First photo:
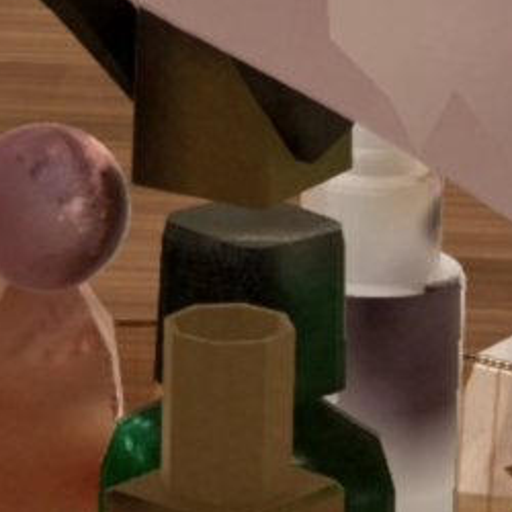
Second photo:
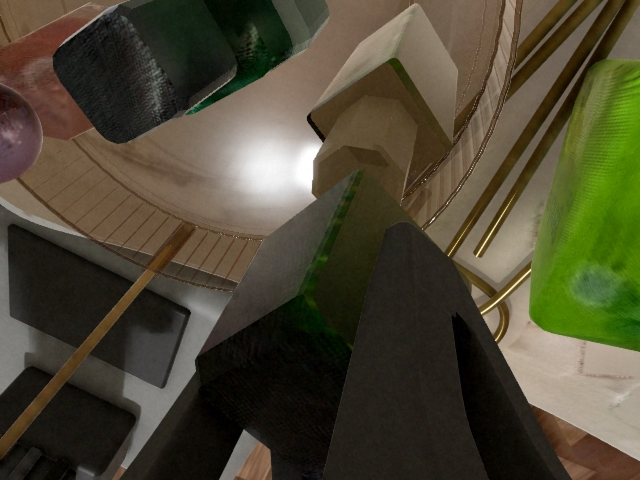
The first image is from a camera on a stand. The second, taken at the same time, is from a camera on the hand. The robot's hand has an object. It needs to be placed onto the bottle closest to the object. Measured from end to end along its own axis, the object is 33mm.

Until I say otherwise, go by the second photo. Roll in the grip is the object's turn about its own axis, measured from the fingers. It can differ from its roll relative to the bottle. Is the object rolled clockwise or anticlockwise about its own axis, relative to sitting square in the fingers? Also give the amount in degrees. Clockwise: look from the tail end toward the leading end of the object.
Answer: Anticlockwise, 6°
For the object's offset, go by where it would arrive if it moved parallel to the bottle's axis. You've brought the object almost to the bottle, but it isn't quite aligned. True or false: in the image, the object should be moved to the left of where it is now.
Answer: True
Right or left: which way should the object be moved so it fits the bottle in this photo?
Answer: left
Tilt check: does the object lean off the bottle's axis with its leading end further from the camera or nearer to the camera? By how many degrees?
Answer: Nearer, 1°
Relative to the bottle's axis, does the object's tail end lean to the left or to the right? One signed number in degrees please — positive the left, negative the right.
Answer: -1
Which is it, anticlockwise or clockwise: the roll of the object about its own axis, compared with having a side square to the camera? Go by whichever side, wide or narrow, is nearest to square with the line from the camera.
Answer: Clockwise
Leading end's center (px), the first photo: x=242, y=174
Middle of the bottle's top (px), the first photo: x=229, y=323
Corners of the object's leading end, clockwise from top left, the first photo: x=126, y=183, x=222, y=140, x=357, y=166, x=263, y=211
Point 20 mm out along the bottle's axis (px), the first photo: x=232, y=215
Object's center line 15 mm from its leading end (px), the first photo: x=243, y=91
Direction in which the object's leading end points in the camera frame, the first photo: [-0.01, 0.95, 0.32]
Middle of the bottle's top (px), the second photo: x=356, y=184
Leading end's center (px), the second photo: x=363, y=264
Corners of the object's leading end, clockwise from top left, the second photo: x=258, y=243, x=362, y=164, x=476, y=287, x=364, y=341
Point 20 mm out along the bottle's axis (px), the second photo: x=338, y=231
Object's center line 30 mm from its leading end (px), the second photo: x=325, y=396
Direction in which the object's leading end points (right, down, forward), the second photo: [0.24, -0.58, 0.78]
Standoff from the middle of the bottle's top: 29.4 mm
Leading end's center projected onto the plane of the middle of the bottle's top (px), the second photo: x=386, y=188
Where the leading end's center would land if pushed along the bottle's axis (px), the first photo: x=238, y=336
